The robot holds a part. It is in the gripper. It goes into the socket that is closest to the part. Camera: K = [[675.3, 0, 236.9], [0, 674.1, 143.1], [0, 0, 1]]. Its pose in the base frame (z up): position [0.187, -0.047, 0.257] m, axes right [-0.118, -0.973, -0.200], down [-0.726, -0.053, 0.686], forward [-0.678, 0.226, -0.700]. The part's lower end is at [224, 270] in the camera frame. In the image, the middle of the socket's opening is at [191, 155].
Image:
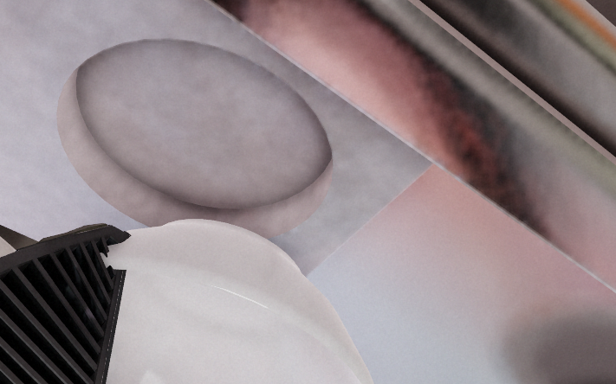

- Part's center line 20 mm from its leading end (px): [196, 353]
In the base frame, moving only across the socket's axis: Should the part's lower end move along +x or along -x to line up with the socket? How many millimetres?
+x, 26.0 mm
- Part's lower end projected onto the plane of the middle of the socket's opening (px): [232, 237]
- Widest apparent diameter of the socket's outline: 284 px
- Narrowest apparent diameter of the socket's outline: 193 px
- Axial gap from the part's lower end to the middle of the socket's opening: 9.0 mm
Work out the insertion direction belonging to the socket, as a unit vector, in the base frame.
[0.00, 0.00, -1.00]
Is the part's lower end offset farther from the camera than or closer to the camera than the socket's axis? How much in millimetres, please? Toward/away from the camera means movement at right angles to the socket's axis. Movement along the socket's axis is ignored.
Farther, 22.8 mm
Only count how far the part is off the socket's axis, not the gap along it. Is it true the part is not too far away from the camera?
No
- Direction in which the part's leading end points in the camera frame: [0.26, -0.71, 0.65]
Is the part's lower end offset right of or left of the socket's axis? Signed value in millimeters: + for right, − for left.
13.7
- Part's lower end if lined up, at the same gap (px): [180, 187]
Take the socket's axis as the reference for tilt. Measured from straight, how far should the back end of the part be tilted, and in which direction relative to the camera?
4°, toward the camera
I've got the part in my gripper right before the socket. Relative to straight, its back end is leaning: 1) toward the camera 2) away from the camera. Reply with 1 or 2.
2
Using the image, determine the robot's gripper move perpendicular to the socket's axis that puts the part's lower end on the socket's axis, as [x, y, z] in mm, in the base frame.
[26.0, 5.4, 0.0]
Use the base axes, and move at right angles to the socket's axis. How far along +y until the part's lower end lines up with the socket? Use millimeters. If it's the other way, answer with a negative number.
5.4
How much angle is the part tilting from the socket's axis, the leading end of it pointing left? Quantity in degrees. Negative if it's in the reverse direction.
-3
